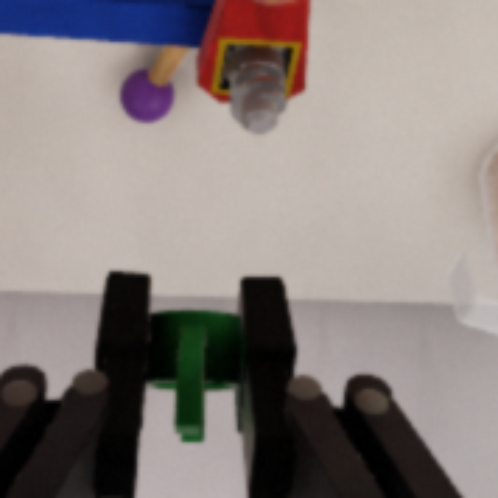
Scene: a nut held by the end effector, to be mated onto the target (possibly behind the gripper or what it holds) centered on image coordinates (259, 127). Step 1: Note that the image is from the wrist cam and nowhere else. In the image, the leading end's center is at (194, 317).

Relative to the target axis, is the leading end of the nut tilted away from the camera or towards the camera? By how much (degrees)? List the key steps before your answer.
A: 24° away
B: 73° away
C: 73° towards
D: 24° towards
If it were straight, the nut would be seen about 58° from end-on
It's seen about 82° from end-on
Its rear end leans 82 - 58 = 24° away from the camera, so its leading end points towards the camera
Answer: D
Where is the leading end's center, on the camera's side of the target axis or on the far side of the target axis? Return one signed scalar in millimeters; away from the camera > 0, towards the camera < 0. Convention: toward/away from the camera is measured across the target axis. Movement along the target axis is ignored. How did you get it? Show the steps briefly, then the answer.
Leading end at (194, 317), target at (259, 127)
Gap along the axis ≈ 31.5 mm
Pushed straight on, it lands at (198, 171)
Its miss has a component of 43.5 px away from the camera
Scale that way ≈ 3.47 px/mm
Offset = 43.5 / 3.47 = 12.5 mm
Answer: 12.5
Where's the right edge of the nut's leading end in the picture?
(247, 317)
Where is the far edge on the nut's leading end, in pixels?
(197, 324)
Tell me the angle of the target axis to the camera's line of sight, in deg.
48
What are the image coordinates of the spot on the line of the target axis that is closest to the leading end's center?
(265, 272)
